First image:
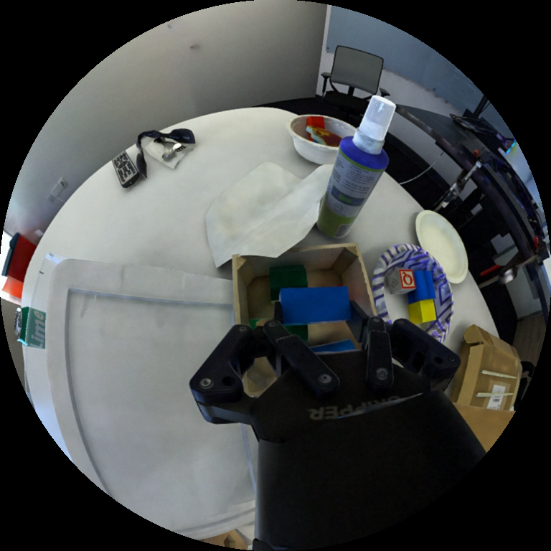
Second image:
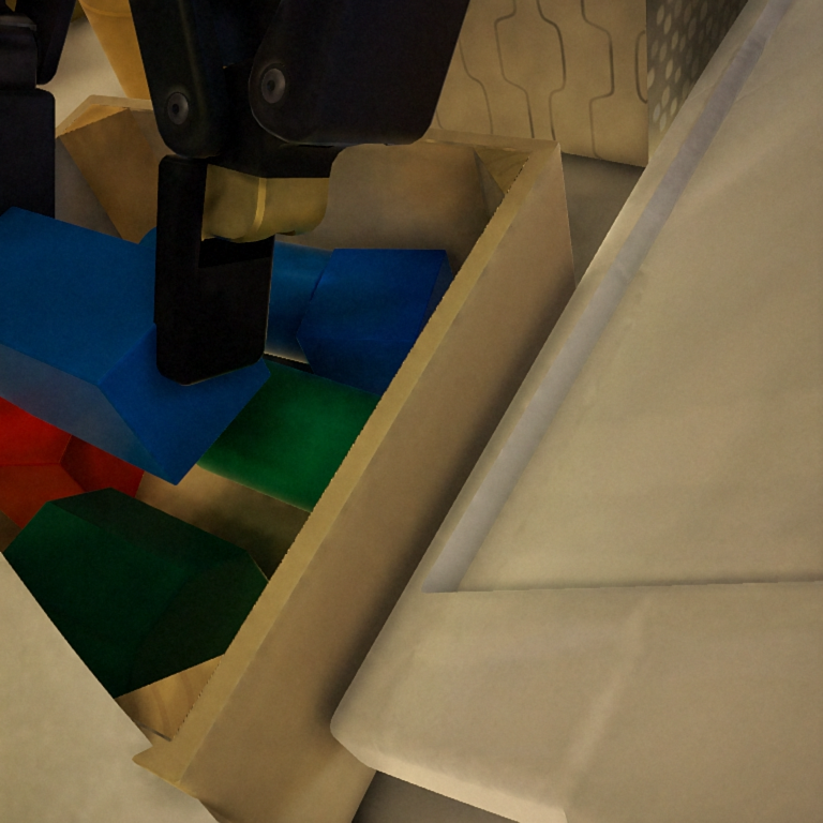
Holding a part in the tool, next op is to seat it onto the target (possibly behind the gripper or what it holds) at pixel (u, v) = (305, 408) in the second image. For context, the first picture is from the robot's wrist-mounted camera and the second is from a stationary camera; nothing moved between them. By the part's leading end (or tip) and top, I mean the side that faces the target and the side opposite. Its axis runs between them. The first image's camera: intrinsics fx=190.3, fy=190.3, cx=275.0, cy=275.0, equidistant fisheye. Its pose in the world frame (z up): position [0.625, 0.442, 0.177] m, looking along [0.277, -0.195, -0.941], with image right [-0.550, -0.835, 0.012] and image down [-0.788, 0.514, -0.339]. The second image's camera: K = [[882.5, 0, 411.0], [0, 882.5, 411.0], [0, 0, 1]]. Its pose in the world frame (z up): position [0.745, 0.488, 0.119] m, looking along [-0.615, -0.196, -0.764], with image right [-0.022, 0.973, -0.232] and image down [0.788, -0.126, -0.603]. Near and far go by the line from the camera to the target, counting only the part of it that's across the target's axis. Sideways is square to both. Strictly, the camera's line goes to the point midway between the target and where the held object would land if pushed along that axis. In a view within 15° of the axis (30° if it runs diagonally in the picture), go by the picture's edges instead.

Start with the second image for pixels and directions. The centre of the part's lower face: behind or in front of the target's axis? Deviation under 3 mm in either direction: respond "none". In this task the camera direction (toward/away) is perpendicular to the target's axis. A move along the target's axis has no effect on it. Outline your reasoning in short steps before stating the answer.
Leading end at [125, 385], target at [305, 408]
Gap along the axis ≈ 13.6 mm
Pushed straight on, it lands at [155, 425]
Its miss has a component of 65.2 px away from the viewer
Scale that way ≈ 3.33 px/mm
Offset = 65.2 / 3.33 = 19.6 mm
Answer: behind
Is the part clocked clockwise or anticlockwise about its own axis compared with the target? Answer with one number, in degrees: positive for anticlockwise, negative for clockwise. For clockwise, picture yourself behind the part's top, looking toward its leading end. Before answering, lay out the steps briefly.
Across its leading end, its midline runs from [76, 437] to [171, 337]
Matched to the target, that would run from [78, 438] to [168, 336]
So it's rolled about 3° clockwise
Answer: -3
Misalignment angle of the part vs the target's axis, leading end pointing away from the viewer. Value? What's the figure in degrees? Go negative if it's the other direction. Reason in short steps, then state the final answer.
If it were straight, the part would be seen about 50° from end-on
It's seen about 52° from end-on
Its top leans 52 - 50 = 2° away from the viewer, so its leading end points toward the viewer
Answer: -2
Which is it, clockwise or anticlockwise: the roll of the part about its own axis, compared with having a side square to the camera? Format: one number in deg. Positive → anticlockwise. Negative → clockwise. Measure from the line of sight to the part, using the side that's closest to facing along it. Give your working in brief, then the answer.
Across its leading end, its midline runs from [76, 437] to [171, 337]
Square to the camera, that would run from [63, 426] to [184, 346]
So it's rolled about 20° anticlockwise
Answer: 20
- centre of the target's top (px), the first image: [279, 329]
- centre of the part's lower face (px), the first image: [309, 309]
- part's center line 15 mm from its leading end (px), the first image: [313, 307]
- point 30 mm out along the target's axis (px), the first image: [280, 327]
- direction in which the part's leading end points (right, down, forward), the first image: [-0.03, 0.32, 0.95]
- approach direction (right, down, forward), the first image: [-0.01, 0.34, 0.94]
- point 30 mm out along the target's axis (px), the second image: [252, 308]
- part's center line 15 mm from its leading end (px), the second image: [88, 335]
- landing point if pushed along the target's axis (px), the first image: [307, 311]
